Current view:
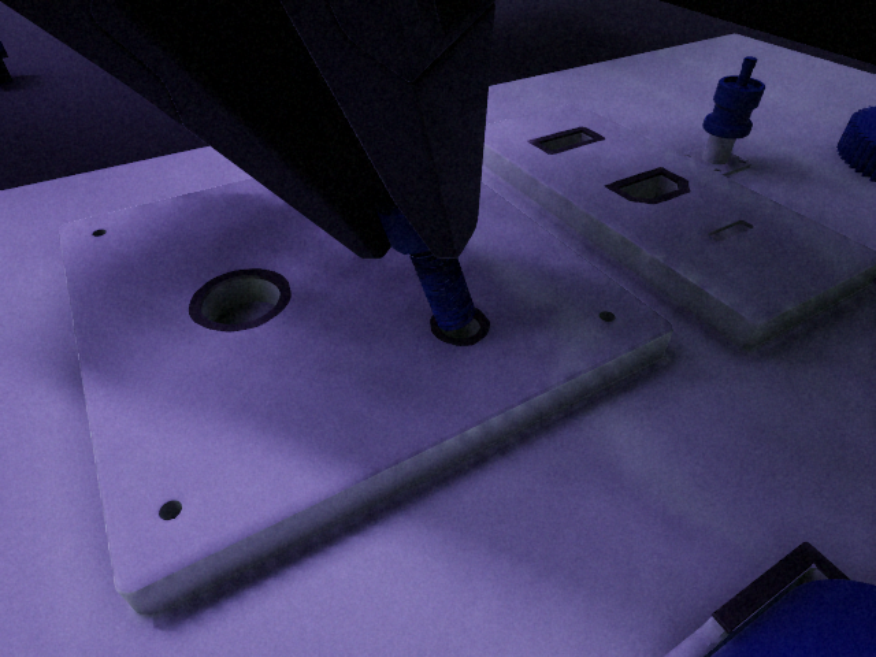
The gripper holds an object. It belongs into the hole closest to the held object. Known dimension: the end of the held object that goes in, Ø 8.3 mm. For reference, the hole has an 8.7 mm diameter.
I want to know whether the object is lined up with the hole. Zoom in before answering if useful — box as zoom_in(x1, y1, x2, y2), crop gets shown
zoom_in(380, 240, 520, 380)
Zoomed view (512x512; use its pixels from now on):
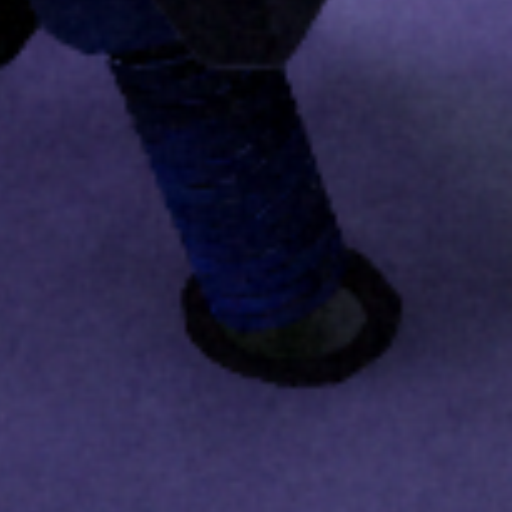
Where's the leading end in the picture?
[277, 280]
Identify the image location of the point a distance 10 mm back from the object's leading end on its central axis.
[224, 140]
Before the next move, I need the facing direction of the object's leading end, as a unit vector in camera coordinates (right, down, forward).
[0.30, 0.73, 0.61]
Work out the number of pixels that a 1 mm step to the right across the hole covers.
17.4
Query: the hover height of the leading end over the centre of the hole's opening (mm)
4.3 mm
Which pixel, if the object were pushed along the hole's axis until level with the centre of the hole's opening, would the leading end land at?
[276, 338]
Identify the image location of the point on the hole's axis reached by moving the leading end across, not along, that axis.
[292, 250]
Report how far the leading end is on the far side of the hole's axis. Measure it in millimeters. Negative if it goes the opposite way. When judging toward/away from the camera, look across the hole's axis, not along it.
-2.6
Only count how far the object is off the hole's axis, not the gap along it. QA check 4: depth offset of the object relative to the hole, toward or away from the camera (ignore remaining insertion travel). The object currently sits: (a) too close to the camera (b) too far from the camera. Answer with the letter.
a
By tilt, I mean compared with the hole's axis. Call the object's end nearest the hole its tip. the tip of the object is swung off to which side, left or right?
right
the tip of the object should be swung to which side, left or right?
left
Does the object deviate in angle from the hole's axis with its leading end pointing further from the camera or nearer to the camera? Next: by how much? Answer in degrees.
nearer, 1°
